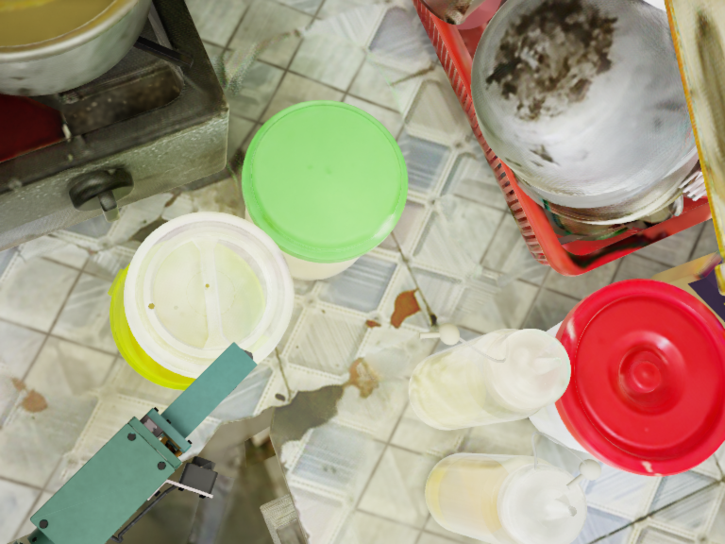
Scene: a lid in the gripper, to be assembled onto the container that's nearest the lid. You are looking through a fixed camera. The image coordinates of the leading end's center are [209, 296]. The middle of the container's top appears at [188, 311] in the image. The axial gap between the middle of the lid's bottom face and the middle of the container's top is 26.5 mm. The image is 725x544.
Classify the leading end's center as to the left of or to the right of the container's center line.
Right
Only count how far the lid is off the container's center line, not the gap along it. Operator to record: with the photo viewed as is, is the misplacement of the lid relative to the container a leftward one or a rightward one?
Rightward
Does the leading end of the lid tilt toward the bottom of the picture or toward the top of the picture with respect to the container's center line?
Down
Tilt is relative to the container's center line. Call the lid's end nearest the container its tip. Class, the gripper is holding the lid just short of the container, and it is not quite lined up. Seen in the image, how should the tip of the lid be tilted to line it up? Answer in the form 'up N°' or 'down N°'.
up 4°
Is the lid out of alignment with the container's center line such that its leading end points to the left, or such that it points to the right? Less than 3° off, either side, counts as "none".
Left
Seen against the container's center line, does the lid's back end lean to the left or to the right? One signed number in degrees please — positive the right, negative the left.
5
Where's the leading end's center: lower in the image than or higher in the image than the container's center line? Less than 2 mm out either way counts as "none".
Higher
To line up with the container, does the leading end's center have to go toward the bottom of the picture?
Yes
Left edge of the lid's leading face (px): [123, 293]
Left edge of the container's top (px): [109, 310]
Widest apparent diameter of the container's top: 156 px
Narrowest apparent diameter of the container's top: 150 px
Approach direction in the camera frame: [-0.16, 0.18, 0.97]
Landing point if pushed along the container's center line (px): [209, 301]
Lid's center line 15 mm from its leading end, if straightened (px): [209, 293]
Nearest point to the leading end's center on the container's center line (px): [188, 307]
